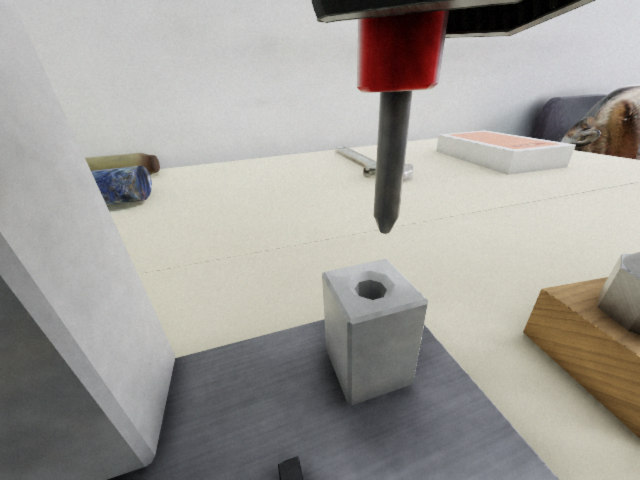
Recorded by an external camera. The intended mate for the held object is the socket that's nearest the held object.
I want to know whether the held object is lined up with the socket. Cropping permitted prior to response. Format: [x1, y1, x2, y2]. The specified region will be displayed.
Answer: [240, 110, 510, 380]
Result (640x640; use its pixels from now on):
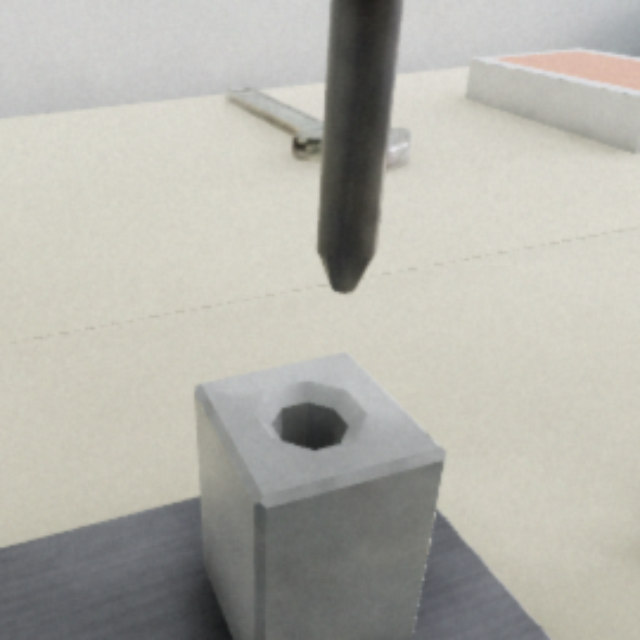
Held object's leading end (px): (343, 289)
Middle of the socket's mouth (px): (310, 412)
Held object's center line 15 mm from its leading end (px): (354, 158)
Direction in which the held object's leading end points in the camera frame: [0.05, 0.87, 0.49]
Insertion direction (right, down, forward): [0.05, 0.88, 0.48]
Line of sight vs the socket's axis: 52°
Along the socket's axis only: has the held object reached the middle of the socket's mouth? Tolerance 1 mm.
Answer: No
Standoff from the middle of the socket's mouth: 17.4 mm
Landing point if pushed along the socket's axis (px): (334, 413)
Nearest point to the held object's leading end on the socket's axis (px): (316, 289)
